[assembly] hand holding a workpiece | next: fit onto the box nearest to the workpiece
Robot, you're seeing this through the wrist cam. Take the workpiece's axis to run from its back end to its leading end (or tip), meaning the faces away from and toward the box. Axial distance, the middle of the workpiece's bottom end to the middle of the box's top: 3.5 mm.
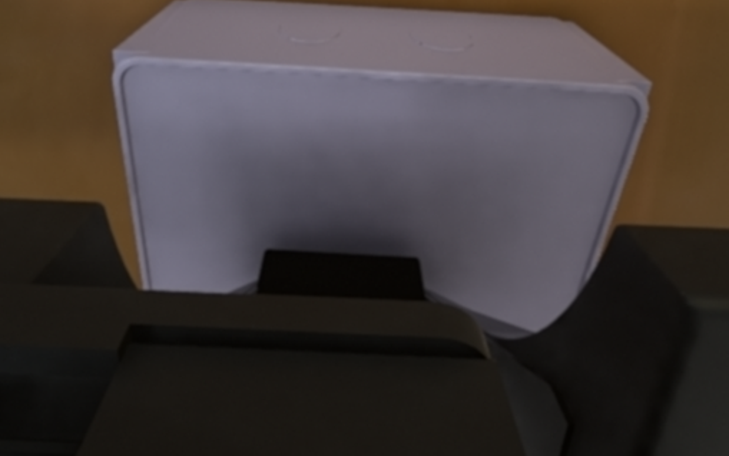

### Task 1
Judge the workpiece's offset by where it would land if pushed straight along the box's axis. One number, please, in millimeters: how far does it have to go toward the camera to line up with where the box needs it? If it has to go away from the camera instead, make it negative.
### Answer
+6 mm

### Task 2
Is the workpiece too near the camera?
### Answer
No

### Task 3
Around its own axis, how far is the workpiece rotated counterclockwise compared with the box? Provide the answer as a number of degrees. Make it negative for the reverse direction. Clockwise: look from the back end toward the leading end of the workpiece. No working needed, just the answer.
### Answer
1
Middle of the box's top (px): (362, 256)
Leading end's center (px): (340, 278)
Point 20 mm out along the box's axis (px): (363, 316)
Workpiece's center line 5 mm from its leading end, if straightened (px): (340, 293)
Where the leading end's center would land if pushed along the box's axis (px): (340, 269)
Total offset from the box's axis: 9 mm
